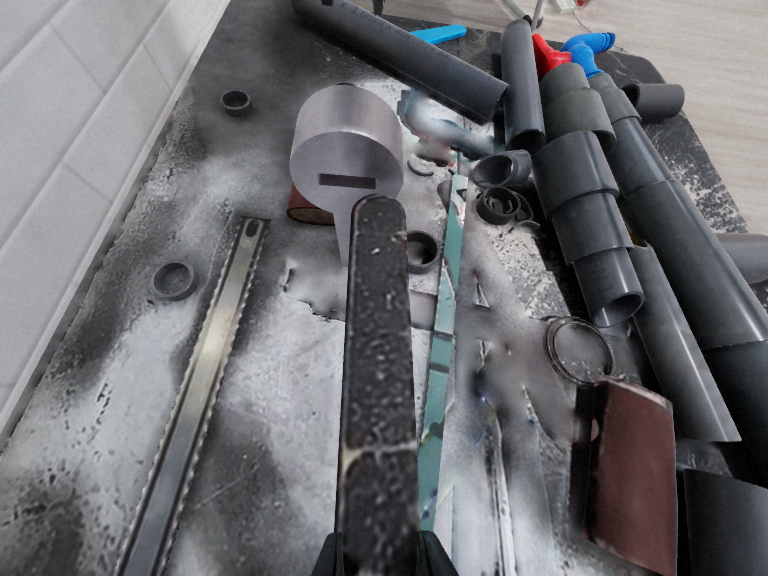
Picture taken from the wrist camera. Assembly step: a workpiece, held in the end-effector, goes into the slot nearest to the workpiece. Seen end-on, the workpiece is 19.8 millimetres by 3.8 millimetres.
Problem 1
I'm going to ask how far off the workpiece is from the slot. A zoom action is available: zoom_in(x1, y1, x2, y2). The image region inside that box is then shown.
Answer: zoom_in(210, 140, 480, 410)
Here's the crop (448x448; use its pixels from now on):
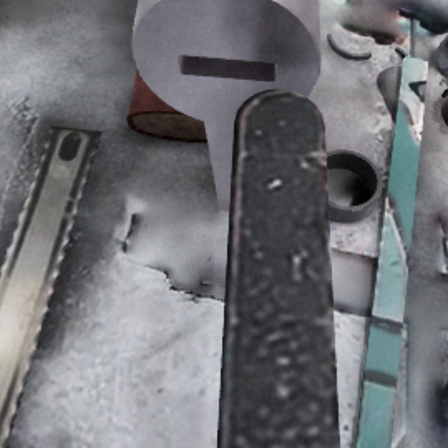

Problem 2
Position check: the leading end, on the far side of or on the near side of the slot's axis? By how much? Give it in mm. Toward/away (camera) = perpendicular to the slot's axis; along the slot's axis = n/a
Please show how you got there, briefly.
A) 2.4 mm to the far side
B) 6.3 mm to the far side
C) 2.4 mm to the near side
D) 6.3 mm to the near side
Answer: Leading end at (279, 93), slot at (228, 69)
Gap along the axis ≈ 3.9 mm
Pushed straight in, it lands at (279, 80)
Its miss has a component of 7.5 px to the far side
Scale that way ≈ 3.19 px/mm
Offset = 7.5 / 3.19 = 2.4 mm
Final answer: A

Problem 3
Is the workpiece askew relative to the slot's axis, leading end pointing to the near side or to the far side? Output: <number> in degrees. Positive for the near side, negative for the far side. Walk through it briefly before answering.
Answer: If it were straight, the workpiece would be seen about 49° from end-on
It's seen about 47° from end-on
Its rear end leans 49 - 47 = 2° to the near side, so its leading end points to the far side
Final answer: -2

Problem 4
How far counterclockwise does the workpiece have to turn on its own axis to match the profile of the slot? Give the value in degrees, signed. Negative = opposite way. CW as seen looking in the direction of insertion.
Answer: -3

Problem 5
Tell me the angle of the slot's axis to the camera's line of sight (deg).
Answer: 47

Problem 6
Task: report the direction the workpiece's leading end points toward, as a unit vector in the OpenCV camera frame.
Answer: [-0.01, -0.92, 0.40]

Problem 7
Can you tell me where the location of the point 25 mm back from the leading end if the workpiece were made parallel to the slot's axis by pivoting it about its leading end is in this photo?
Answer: (278, 189)
